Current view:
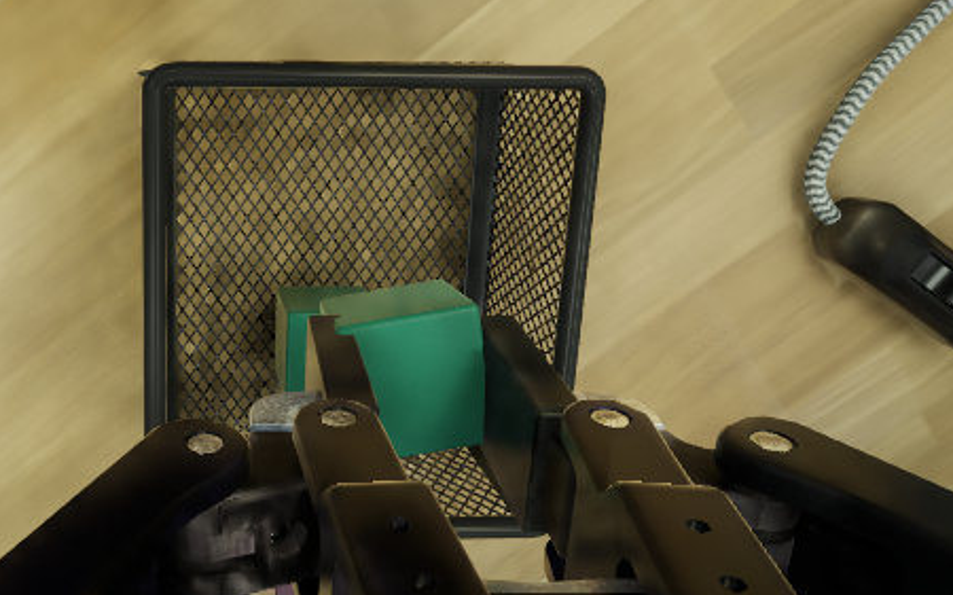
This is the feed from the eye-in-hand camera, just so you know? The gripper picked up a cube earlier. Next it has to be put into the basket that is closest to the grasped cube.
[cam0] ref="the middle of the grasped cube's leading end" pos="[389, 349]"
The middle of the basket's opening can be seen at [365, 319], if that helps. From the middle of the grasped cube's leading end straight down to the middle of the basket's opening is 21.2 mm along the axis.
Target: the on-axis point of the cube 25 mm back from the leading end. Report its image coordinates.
[414, 387]
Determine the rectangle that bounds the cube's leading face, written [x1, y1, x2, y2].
[318, 277, 459, 419]
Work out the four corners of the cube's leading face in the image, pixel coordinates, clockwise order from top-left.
[318, 297], [443, 277], [459, 400], [336, 419]
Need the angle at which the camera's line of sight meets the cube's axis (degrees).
19°
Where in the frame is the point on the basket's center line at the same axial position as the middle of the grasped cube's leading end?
[387, 352]
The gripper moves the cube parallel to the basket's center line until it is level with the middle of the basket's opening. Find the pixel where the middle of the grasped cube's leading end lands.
[367, 316]
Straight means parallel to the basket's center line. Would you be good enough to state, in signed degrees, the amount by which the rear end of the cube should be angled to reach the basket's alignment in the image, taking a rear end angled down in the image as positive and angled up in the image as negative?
+5°
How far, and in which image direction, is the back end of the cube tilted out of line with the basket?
3° to the left
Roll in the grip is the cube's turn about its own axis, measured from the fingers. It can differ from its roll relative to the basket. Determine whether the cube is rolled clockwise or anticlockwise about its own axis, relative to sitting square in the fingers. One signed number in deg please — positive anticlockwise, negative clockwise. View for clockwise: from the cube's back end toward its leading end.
9
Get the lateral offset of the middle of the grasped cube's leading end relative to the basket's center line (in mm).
1 mm
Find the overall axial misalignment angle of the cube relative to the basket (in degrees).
6°
